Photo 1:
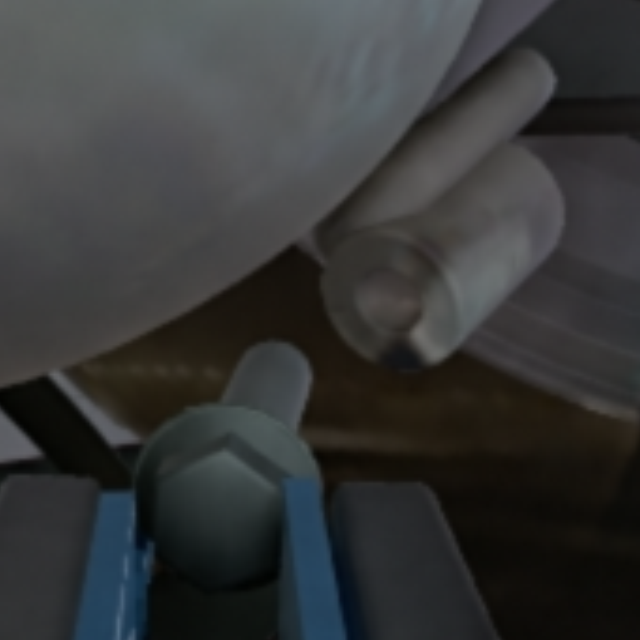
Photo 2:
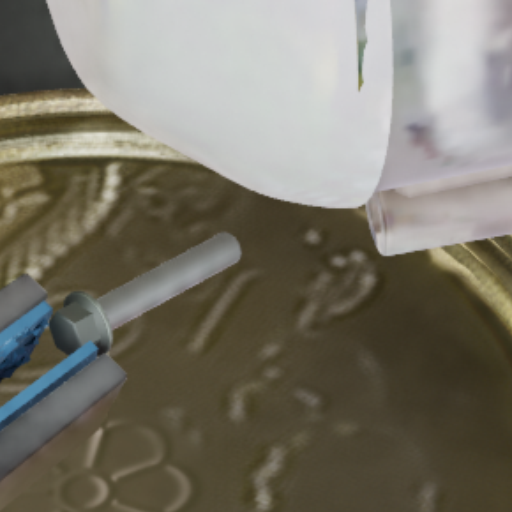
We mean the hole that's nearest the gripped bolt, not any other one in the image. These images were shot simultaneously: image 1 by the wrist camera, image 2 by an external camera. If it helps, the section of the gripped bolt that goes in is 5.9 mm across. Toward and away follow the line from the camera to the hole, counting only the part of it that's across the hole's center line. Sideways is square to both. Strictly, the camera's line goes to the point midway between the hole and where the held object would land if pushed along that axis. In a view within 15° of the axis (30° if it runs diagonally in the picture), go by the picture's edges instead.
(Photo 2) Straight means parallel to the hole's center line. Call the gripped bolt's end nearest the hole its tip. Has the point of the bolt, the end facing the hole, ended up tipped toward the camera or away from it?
Away from it
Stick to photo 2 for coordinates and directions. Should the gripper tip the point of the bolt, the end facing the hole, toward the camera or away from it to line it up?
Toward the camera
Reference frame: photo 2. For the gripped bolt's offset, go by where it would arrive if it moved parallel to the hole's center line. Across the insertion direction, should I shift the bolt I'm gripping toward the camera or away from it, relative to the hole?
I should shift it away from the camera.
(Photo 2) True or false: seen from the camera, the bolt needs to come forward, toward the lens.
False
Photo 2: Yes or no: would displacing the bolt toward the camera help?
No
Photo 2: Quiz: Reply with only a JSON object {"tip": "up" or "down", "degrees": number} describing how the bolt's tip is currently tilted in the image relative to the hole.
{"tip": "up", "degrees": 14}
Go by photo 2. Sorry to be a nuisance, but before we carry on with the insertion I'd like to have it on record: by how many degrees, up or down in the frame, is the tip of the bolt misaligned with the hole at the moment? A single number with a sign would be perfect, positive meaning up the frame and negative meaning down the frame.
+14°
